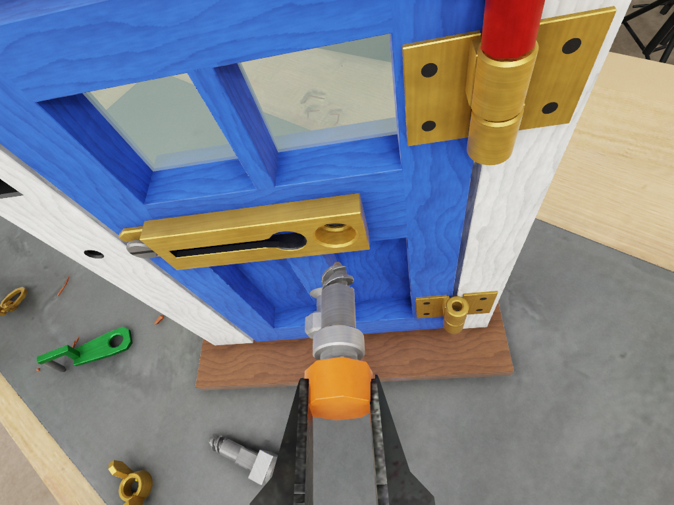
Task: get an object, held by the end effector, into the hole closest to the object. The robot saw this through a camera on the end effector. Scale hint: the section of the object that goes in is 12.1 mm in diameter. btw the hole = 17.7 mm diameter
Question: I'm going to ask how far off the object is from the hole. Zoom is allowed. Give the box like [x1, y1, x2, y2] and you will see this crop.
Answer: [210, 110, 460, 360]
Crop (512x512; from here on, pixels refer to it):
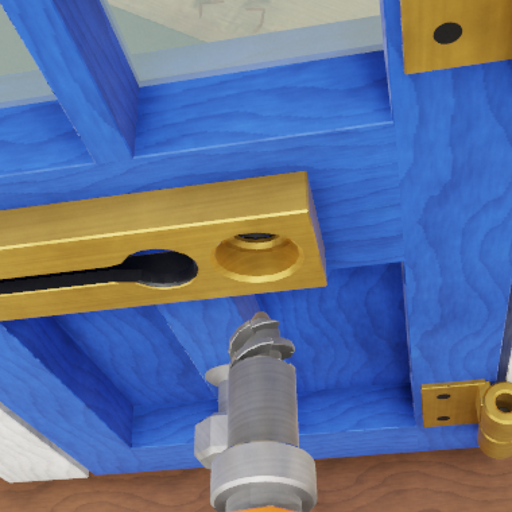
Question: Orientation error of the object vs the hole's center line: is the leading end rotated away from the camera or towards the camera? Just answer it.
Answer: Away
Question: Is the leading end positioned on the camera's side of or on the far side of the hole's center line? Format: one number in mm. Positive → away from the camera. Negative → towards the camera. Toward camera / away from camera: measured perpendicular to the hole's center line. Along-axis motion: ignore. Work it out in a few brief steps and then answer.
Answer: Leading end at (261, 314), hole at (256, 257)
Gap along the axis ≈ 18.2 mm
Pushed straight in, it lands at (259, 233)
Its miss has a component of 24.0 px towards the camera
Scale that way ≈ 2.64 px/mm
Offset = 24.0 / 2.64 = 9.1 mm
=> -9.1
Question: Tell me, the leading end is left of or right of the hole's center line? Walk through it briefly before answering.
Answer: Leading end at (261, 314), hole at (256, 257)
Gap along the axis ≈ 18.2 mm
Pushed straight in, it lands at (259, 233)
Its miss has a component of 3.0 px right
Scale that way ≈ 4.89 px/mm
Offset = 3.0 / 4.89 = 0.6 mm
=> Right
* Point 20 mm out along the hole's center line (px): (258, 343)
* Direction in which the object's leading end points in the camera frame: [-0.01, -0.77, 0.64]
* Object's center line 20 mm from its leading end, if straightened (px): (262, 414)
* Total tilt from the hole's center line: 10 degrees
